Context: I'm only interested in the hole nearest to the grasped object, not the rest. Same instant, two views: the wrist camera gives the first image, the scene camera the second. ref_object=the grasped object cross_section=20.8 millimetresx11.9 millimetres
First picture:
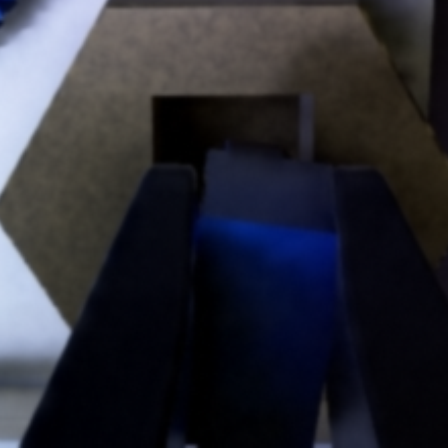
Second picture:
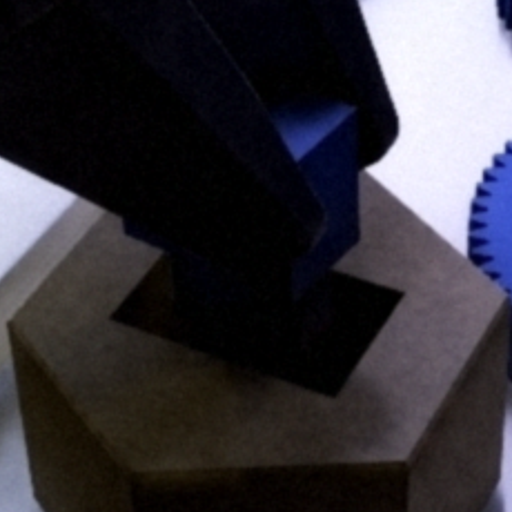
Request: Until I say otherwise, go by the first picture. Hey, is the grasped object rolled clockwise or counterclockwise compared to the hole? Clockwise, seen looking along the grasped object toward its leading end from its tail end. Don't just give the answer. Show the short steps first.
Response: Across its leading end, its midline runs from (217, 209) to (289, 219)
Matched to the hole, that would run from (217, 214) to (290, 214)
So it's rolled about 8° clockwise
So: Clockwise
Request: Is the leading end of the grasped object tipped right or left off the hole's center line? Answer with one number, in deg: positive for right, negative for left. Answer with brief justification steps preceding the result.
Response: Leading end at (253, 214)
20 mm back along its center line: (256, 306)
If it were straight, that would be at (263, 299)
The difference has a component of 7.1 px left
At about 11.44 px/mm, that's 7.1 / 11.44 = 0.6 mm
Its tail end leans asin(0.6 / 20) = 2° that way, so its leading end points right
So: 2
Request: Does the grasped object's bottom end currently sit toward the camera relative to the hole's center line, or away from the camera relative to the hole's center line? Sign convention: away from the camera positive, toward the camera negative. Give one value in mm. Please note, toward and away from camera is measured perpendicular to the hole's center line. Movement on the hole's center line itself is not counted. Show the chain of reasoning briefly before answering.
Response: The first picture: leading end at (253, 214), hole at (233, 211)
The second picture: leading end at (246, 313), hole at (256, 305)
Let g be the gap along the axis, d the offset away from the first picture's camera, and s the offset to the right in the first picture
s ≈ 2.2 mm
In the first picture it looks 0.4 mm out along the axis: 0.36 g + 0.93 d - 0.03 s = 0.4
In the second picture it looks -0.8 mm out along the axis: 0.74 g + 0.28 d - 0.61 s = -0.8
Solving: g = 0.6 mm, d = 0.3 mm
So: 0.3
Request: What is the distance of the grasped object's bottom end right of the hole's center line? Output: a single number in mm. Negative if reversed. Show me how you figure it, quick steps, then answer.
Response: Leading end at (253, 214), hole at (233, 211)
Gap along the axis ≈ 0.7 mm
Pushed straight in, it lands at (253, 212)
Its miss has a component of 20.1 px right
Scale that way ≈ 9.25 px/mm
Offset = 20.1 / 9.25 = 2.2 mm
So: 2.2
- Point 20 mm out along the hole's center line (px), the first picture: (237, 295)
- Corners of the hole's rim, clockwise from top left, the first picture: (151, 95), (313, 94), (311, 322), (156, 323)
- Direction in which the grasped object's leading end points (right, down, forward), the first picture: [0.04, -0.23, 0.97]
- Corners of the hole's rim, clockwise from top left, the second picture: (187, 223), (405, 292), (334, 398), (108, 318)
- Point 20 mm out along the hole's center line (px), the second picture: (249, 155)
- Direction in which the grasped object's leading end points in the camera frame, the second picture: [0.11, 0.82, 0.56]
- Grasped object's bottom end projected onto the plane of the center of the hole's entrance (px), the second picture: (246, 318)
